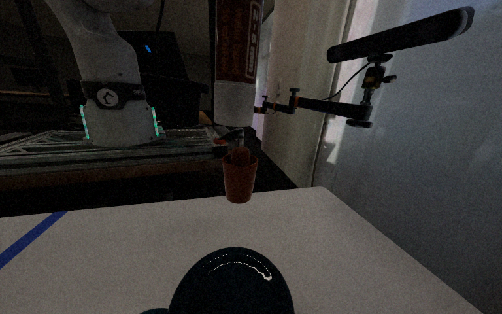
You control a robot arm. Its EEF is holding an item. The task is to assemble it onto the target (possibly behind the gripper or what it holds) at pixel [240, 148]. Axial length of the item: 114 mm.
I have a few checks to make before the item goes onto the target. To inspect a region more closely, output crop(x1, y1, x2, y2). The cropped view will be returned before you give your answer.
crop(190, 40, 320, 170)
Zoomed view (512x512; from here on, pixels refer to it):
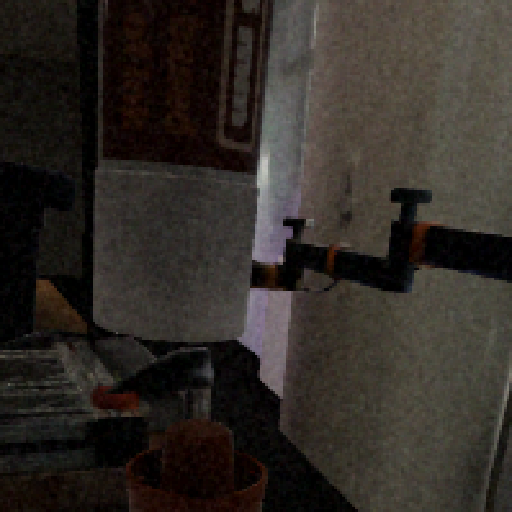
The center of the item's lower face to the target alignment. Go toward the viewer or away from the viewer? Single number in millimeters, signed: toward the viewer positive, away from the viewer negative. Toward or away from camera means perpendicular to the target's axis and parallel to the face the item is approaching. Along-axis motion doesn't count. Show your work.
Bottom at (170, 326), target at (199, 428)
Gap along the axis ≈ 13.1 mm
Pushed straight on, it lands at (167, 430)
Its miss has a component of 4.1 px toward the viewer
Scale that way ≈ 2.51 px/mm
Offset = 4.1 / 2.51 = 1.6 mm
Final answer: -1.6
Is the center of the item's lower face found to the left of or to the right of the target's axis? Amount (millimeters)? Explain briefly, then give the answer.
Bottom at (170, 326), target at (199, 428)
Gap along the axis ≈ 13.1 mm
Pushed straight on, it lands at (167, 430)
Its miss has a component of 31.4 px to the left
Scale that way ≈ 7.84 px/mm
Offset = 31.4 / 7.84 = 4.0 mm
Final answer: Left, 4.0 mm
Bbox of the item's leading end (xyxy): [93, 312, 244, 343]
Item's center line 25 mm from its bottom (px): (183, 86)
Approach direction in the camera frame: [-0.06, 0.93, 0.36]
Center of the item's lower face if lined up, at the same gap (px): (203, 326)
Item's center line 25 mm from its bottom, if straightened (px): (175, 85)
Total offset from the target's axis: 4.3 mm
